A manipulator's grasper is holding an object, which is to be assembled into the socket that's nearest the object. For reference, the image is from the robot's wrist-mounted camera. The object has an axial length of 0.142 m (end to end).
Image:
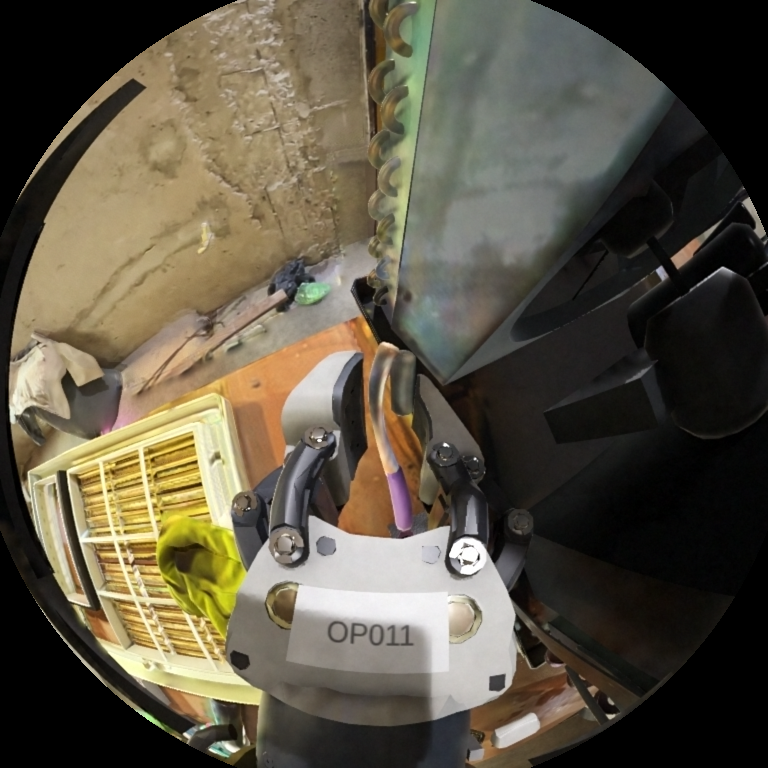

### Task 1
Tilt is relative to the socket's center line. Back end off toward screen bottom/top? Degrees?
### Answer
Toward screen top, 15°
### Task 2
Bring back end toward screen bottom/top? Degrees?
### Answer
Toward screen bottom, 15°
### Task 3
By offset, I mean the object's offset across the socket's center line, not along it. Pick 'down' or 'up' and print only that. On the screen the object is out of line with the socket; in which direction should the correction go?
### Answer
down
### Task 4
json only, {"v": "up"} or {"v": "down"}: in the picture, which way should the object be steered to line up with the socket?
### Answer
{"v": "down"}
